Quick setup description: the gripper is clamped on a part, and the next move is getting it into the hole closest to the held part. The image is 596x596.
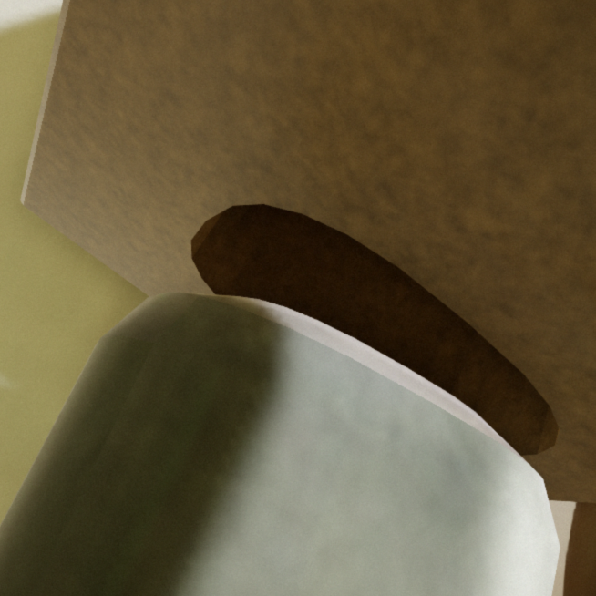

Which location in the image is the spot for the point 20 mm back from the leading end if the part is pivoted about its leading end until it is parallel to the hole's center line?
[256, 575]
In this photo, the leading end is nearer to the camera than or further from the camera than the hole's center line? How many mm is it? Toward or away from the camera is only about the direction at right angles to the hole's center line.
Nearer, 7.8 mm
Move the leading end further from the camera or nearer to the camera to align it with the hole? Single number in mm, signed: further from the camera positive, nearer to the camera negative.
+7.8
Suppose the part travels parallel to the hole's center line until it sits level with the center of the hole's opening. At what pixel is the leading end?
[373, 314]
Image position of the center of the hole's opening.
[363, 347]
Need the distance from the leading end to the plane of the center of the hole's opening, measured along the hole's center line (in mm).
7.1 mm
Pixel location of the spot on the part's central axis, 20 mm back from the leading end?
[273, 585]
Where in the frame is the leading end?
[347, 371]
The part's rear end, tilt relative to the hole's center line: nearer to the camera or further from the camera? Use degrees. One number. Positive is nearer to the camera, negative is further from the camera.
-9
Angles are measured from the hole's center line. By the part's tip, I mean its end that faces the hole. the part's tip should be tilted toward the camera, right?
no
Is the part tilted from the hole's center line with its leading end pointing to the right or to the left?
Left
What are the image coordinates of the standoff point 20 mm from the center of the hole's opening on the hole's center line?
[290, 512]
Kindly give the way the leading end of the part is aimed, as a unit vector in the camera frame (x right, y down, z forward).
[0.38, -0.85, 0.37]
